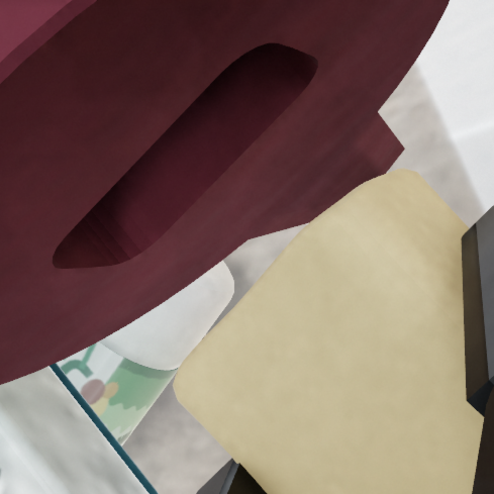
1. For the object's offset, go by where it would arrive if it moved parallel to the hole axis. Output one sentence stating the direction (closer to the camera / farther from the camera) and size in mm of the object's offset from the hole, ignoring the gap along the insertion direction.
The object is 1.6 mm closer to the camera.
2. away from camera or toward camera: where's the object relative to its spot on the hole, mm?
toward camera, 1.6 mm
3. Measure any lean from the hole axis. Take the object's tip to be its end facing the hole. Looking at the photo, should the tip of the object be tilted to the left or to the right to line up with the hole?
To the right.
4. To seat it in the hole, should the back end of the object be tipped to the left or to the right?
left
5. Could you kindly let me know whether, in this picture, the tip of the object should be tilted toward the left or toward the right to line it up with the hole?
The tip should be tilted toward the right.
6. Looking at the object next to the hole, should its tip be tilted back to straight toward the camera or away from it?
Its tip should be tilted back away from the camera.
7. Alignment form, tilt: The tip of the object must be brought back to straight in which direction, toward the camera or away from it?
The tip must be brought back 3° away from the camera.
